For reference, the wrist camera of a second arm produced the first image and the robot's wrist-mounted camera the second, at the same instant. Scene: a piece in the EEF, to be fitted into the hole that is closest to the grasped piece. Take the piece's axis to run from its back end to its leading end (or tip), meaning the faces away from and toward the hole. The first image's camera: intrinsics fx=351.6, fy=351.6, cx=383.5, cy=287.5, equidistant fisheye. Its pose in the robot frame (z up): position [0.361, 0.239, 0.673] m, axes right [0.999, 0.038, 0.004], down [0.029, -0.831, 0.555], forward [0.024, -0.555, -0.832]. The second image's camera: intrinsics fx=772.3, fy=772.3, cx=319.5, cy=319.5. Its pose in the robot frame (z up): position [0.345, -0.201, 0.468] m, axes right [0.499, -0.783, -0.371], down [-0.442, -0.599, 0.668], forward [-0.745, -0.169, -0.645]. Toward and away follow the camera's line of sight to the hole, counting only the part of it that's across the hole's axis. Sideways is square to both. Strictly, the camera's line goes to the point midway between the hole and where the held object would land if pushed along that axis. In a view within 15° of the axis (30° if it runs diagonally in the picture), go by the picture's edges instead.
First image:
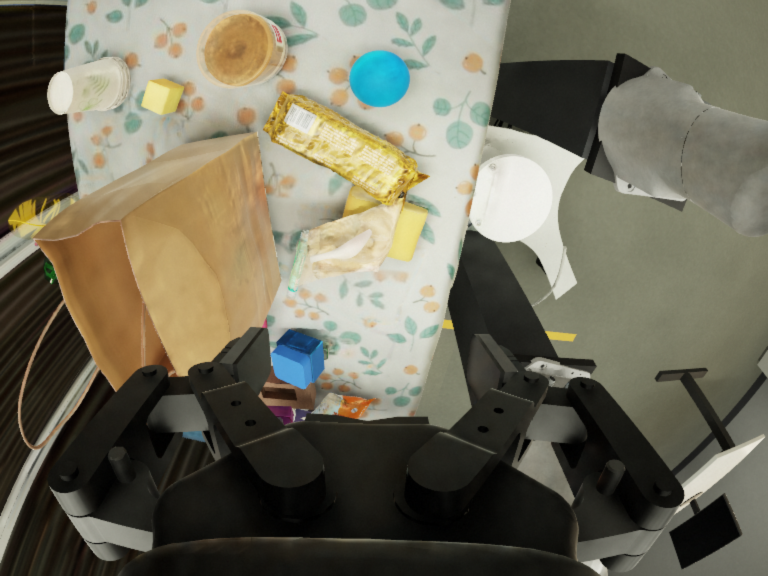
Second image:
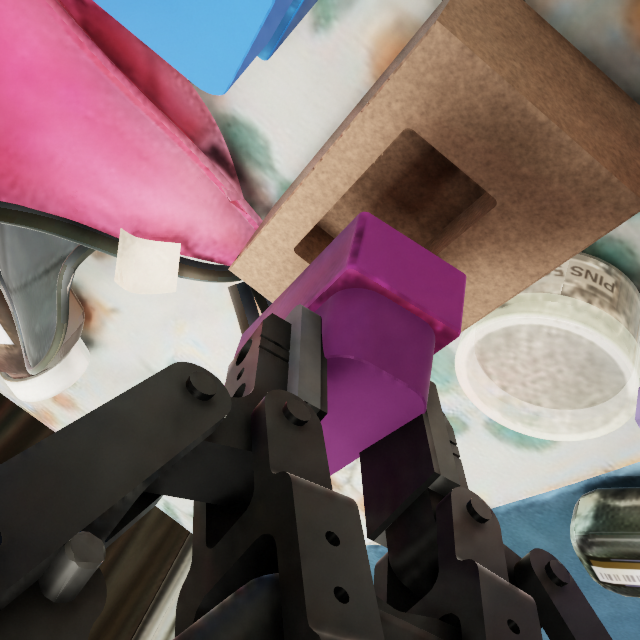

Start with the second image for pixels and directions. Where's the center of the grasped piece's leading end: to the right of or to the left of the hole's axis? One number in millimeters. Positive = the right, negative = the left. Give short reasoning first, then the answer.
Leading end at (344, 309), hole at (386, 228)
Gap along the axis ≈ 35.6 mm
Pushed straight in, it lands at (387, 229)
Its miss has a component of 1.2 px to the right
Scale that way ≈ 3.41 px/mm
Offset = 1.2 / 3.41 = 0.4 mm
=> 0.4

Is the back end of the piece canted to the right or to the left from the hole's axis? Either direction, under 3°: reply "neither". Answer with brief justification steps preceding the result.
Leading end at (344, 309)
20 mm back along its center line: (330, 367)
If it were straight, that would be at (316, 362)
The difference has a component of 15.1 px to the right
At about 4.06 px/mm, that's 15.1 / 4.06 = 3.7 mm
Its back end leans asin(3.7 / 20) = 11° that way, so its leading end points to the left
=> Right

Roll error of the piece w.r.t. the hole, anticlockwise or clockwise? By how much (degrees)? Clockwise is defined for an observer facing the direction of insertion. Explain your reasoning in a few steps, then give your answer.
Across its leading end, its midline runs from (294, 279) to (392, 337)
Matched to the hole, that would run from (294, 279) to (393, 337)
So it's rolled about 0°
=> 0°

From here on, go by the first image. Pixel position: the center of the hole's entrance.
(278, 393)

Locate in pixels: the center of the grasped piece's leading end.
(274, 409)

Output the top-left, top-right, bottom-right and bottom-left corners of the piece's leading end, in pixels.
(254, 404), (291, 406), (294, 414), (258, 413)

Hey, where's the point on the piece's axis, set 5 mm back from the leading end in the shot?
(274, 412)

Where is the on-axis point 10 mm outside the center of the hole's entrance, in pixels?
(277, 398)

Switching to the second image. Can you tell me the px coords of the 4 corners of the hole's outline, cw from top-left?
(407, 125), (499, 202), (369, 310), (291, 250)

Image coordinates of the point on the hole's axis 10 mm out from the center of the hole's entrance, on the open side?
(375, 249)

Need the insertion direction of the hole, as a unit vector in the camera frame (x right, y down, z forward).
[0.37, -0.67, 0.65]

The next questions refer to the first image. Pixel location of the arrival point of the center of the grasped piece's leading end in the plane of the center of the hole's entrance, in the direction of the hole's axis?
(278, 393)
